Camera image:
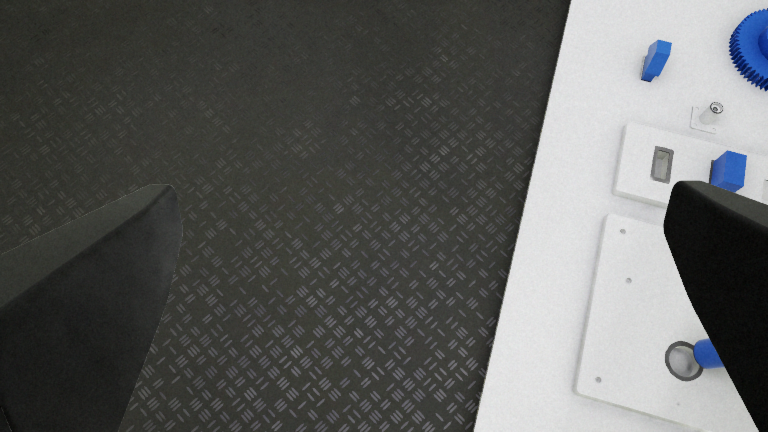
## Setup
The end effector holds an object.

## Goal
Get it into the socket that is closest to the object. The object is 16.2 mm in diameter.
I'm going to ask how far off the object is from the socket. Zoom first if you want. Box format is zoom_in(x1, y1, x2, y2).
zoom_in(630, 310, 740, 420)
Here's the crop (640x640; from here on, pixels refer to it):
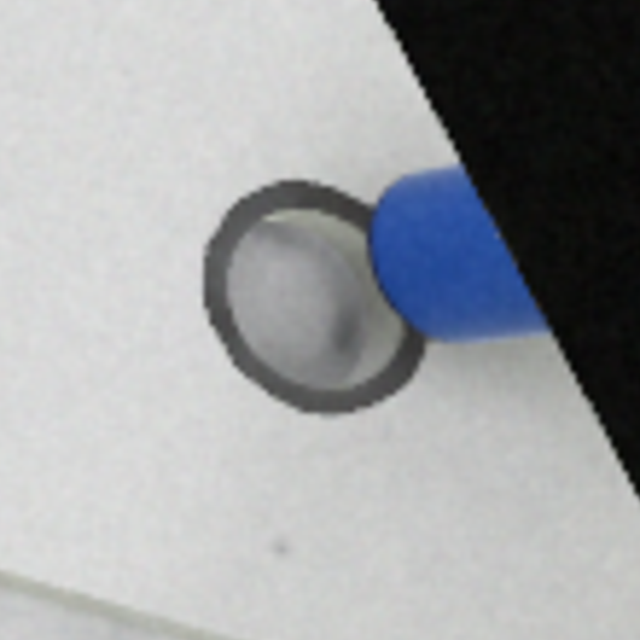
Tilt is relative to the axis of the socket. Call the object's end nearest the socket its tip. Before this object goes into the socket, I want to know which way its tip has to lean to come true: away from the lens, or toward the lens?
Away from the lens
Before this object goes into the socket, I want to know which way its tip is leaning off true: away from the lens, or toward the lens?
Toward the lens
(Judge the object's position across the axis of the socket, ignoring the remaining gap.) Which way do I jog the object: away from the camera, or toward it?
toward
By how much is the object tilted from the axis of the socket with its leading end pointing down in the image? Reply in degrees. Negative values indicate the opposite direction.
-5
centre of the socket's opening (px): (317, 298)
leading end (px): (440, 257)
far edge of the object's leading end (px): (509, 236)
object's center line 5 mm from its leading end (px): (476, 251)
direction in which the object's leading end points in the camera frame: [-0.21, 0.30, 0.93]
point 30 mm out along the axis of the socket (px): (471, 254)
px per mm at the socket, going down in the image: 11.1
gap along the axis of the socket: 9.1 mm
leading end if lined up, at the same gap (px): (361, 285)
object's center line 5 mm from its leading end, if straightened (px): (466, 249)
